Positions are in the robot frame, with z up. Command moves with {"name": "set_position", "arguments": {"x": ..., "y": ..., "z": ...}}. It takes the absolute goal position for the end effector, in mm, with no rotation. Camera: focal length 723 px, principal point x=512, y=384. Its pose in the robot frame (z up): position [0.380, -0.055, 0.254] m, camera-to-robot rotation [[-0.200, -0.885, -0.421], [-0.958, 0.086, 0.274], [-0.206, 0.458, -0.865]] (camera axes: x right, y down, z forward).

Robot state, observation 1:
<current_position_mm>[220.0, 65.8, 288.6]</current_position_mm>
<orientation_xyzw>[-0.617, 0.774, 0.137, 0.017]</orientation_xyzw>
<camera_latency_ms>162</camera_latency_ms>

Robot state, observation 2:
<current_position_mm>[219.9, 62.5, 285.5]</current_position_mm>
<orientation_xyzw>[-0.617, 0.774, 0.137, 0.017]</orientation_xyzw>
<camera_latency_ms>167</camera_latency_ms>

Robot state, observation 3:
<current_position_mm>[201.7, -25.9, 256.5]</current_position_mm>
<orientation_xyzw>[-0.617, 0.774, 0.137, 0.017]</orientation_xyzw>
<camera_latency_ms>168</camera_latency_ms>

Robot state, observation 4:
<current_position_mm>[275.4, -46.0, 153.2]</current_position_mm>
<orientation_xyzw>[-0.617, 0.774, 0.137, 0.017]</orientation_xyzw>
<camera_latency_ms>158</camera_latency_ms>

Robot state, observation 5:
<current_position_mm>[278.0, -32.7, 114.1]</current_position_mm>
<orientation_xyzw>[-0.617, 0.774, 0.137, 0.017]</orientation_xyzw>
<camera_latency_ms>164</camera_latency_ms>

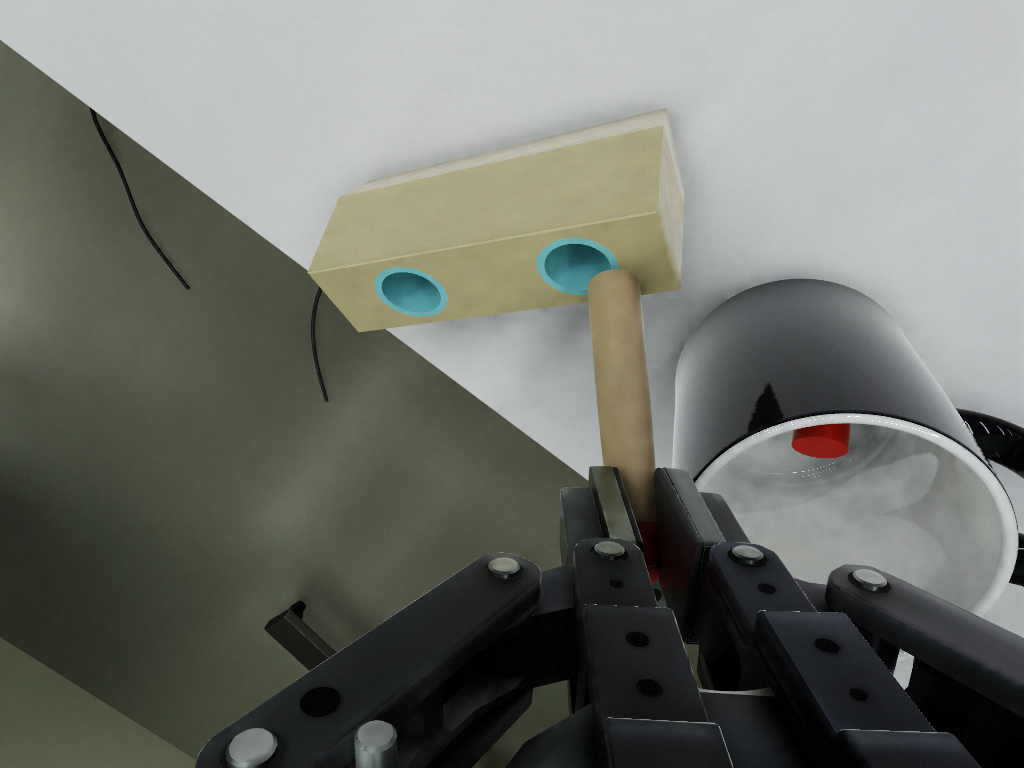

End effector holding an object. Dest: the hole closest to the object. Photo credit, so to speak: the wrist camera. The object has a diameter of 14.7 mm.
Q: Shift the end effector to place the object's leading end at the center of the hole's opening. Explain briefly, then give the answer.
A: Now at [278.0, -32.7, 114.1]
Move by [7.4, 9.0, 1.0]
x: 278.0 + 7.4 = 285.4
y: -32.7 + 9.0 = -23.7
z: 114.1 + 1.0 = 115.1
Answer: {"name": "set_position", "arguments": {"x": 285.4, "y": -23.7, "z": 115.1}}
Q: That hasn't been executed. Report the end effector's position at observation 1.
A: [220.0, 65.8, 288.6]
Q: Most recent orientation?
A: [-0.617, 0.774, 0.137, 0.017]
